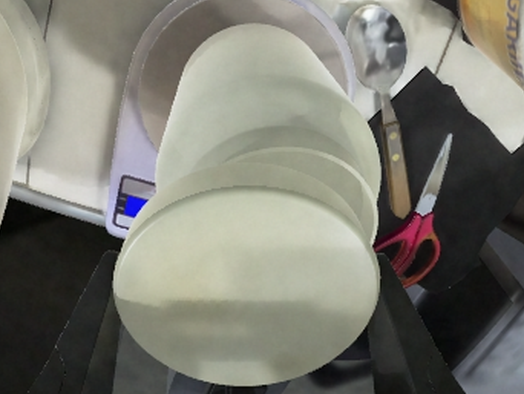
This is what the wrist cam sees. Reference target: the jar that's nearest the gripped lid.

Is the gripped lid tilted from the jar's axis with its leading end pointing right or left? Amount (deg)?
right, 1°
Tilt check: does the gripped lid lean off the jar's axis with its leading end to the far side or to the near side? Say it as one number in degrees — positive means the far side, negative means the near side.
+5
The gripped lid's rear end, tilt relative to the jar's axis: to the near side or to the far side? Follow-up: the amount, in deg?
near side, 5°
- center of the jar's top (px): (279, 238)
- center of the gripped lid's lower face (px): (246, 275)
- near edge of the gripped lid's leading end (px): (228, 163)
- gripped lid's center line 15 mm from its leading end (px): (247, 307)
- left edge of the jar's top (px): (177, 250)
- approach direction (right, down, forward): [-0.06, -0.35, 0.94]
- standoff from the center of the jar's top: 18.1 mm
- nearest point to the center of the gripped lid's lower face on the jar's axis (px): (286, 273)
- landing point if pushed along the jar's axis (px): (243, 240)
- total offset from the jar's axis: 12.6 mm
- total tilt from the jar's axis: 5°
